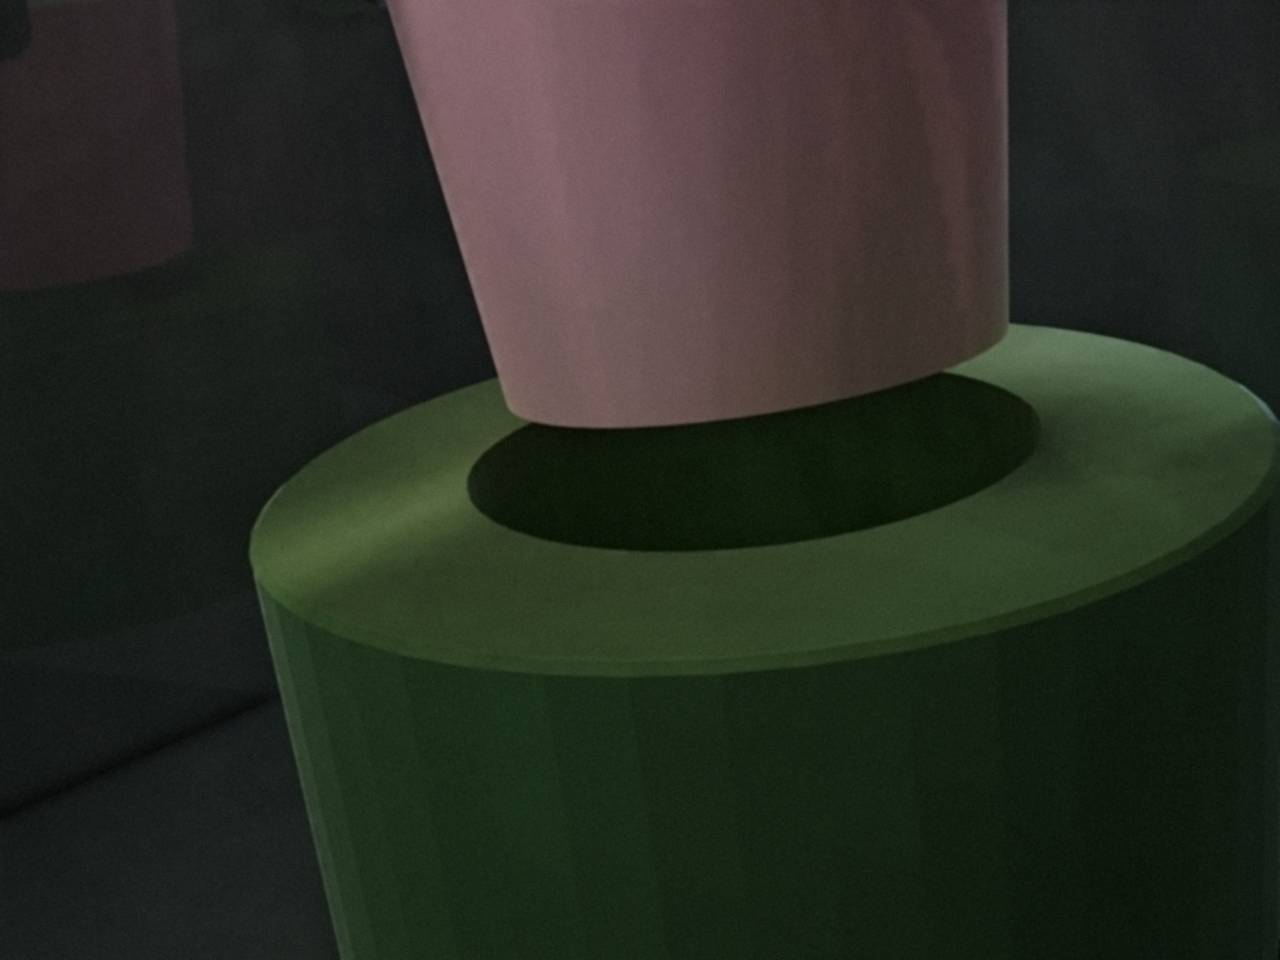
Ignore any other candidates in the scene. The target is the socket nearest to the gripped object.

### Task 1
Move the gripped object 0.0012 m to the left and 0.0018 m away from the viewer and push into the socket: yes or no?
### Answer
No. That move goes the wrong way. Swing the gripped object's tail end 3° to the right and 4° toward the viewer, pivoting on its bottom. Move the gripped object 0.0012 m to the left and 0.0018 m toward the viewer. Then guide it straight in.
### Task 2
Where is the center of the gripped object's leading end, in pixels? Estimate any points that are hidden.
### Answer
(753, 358)
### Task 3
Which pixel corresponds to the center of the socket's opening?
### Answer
(748, 442)
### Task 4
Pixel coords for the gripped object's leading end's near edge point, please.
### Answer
(759, 415)
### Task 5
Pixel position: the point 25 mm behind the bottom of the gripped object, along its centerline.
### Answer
(709, 68)
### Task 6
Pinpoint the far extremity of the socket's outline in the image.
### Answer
(741, 369)
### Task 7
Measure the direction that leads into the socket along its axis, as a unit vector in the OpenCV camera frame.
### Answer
[0.12, 0.94, 0.32]
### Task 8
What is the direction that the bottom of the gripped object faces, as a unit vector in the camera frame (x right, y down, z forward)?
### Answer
[0.17, 0.95, 0.26]
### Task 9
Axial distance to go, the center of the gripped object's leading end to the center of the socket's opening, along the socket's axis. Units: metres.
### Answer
0.0071 m
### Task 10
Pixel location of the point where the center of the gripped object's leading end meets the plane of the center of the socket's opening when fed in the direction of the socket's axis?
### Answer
(761, 434)
